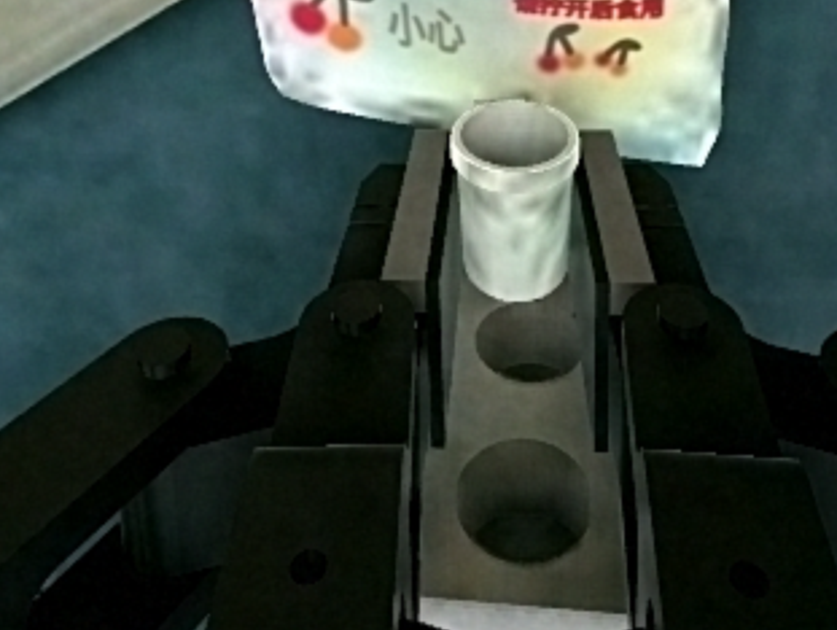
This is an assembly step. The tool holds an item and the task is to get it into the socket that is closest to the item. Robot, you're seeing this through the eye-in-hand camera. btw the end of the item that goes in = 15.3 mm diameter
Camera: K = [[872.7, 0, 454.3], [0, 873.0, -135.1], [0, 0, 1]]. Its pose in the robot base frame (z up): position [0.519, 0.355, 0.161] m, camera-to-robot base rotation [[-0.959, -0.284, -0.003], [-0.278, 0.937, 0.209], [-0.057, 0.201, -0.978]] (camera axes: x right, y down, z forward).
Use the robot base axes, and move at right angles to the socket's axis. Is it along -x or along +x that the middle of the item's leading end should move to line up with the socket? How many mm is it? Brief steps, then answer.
Move right ≈ 0.1 mm, along [-0.95, -0.32, -0.01]
Move to the far side ≈ -9.0 mm, along [0.01, 0.00, -1.00]
x: 0.1 × -0.95 + -9.0 × 0.01 = -0.2 mm
Final answer: -x, 0.2 mm

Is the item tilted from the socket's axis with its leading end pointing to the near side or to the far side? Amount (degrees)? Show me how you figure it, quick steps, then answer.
Leading end at (515, 268)
20 mm back along its center line: (514, 145)
If it were straight, that would be at (511, 138)
The difference has a component of 6.4 px to the near side
At about 3.77 px/mm, that's 6.4 / 3.77 = 1.7 mm
Its rear end leans asin(1.7 / 20) = 5° that way, so its leading end points to the far side
Final answer: Far side, 5°

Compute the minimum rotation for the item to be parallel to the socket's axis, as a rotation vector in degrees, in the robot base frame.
[5, 2, 1]

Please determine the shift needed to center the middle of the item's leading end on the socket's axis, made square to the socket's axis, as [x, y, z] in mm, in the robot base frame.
[-0.2, -0.1, 9.0]

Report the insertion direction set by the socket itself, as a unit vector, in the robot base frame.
[-0.32, 0.95, 0.00]

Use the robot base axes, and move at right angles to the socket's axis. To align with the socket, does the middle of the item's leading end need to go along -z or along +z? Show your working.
Move right ≈ 0.1 mm, along [-0.95, -0.32, -0.01]
Move to the far side ≈ -9.0 mm, along [0.01, 0.00, -1.00]
z: 0.1 × -0.01 + -9.0 × -1.0 = 9.0 mm
Final answer: +z

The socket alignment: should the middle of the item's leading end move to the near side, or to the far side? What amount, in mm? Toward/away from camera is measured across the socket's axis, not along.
Near side, 9.0 mm

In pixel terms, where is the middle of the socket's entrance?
(523, 496)

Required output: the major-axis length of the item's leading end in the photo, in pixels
103 px

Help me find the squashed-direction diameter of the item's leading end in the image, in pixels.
75 px

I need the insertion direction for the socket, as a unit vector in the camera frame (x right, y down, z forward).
[0.04, 0.98, 0.20]

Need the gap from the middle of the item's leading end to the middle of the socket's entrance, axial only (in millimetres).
28.7 mm

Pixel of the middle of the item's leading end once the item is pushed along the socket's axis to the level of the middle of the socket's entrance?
(521, 441)
